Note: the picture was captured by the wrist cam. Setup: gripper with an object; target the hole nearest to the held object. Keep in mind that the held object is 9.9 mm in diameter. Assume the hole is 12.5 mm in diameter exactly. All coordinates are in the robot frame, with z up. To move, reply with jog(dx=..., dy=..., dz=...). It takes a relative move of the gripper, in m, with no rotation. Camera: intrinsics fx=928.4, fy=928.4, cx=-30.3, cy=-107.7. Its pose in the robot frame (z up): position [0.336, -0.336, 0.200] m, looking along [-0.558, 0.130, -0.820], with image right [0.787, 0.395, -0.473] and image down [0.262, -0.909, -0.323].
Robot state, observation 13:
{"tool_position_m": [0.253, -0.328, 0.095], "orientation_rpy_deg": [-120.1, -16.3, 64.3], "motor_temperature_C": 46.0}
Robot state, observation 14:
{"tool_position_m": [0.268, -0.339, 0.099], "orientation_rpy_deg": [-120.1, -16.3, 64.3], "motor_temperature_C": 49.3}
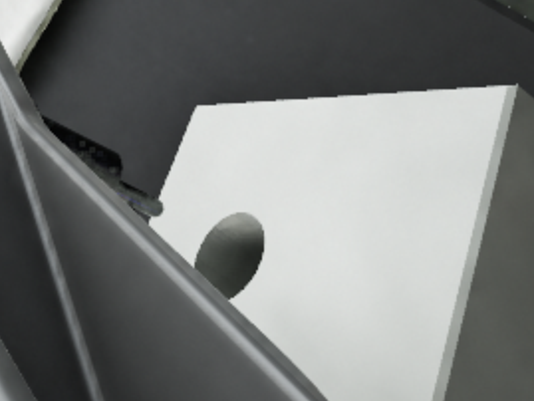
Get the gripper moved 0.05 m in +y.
jog(dx=0.000, dy=0.050, dz=0.000)

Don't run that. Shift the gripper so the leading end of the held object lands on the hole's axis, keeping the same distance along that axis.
jog(dx=-0.001, dy=0.000, dz=-0.001)

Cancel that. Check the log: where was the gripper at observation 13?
[0.253, -0.328, 0.095]
